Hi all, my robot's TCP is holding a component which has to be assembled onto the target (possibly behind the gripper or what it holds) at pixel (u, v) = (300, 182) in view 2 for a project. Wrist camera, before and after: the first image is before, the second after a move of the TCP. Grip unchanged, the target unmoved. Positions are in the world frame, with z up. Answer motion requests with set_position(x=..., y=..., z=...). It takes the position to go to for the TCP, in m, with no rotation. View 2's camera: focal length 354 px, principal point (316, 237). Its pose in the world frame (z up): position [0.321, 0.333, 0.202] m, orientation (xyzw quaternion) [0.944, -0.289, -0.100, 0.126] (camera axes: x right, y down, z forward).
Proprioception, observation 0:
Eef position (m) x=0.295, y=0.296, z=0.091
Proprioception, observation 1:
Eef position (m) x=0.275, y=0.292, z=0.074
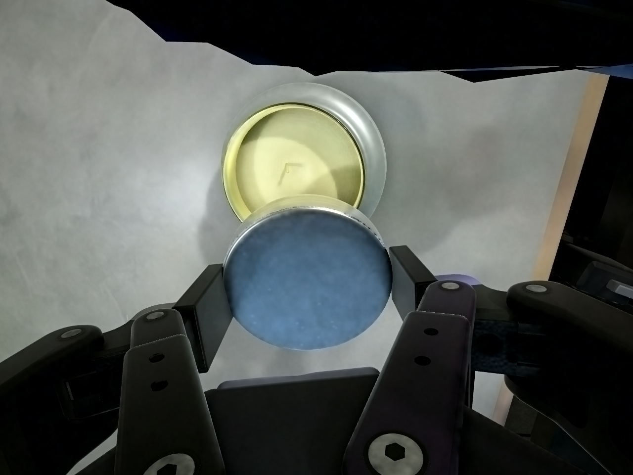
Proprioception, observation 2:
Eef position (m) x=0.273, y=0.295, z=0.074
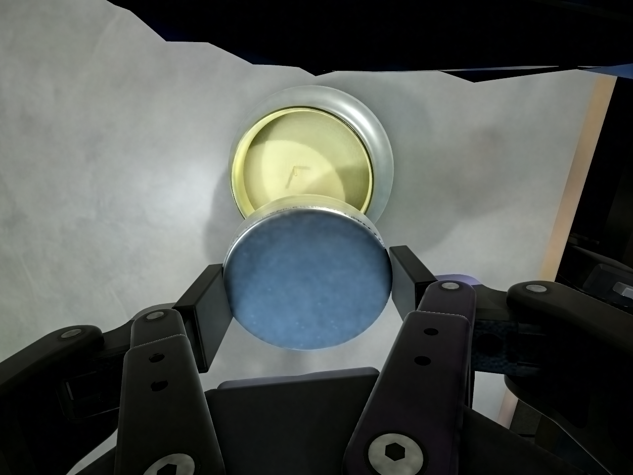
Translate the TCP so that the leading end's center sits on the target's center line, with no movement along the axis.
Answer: set_position(x=0.289, y=0.324, z=0.074)
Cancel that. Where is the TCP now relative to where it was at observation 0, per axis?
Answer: x=-0.022, y=-0.001, z=-0.017
